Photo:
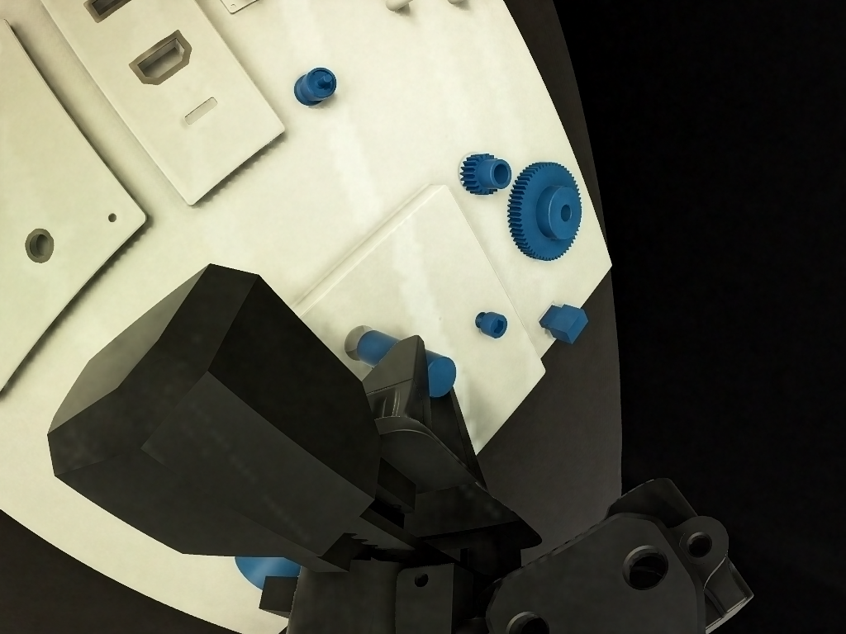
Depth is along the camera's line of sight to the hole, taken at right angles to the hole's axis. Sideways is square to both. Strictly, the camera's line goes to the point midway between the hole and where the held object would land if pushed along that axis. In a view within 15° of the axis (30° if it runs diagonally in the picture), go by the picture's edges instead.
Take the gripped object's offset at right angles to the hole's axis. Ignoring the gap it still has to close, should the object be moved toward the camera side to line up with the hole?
Yes
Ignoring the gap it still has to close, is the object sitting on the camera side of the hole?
No
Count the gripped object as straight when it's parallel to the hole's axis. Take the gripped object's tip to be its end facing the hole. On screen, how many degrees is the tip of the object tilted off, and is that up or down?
5°, down
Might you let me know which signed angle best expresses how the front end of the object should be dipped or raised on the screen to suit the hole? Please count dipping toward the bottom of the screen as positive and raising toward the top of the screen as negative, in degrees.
-5°
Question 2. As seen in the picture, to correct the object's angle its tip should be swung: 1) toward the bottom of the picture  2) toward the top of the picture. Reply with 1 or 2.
2
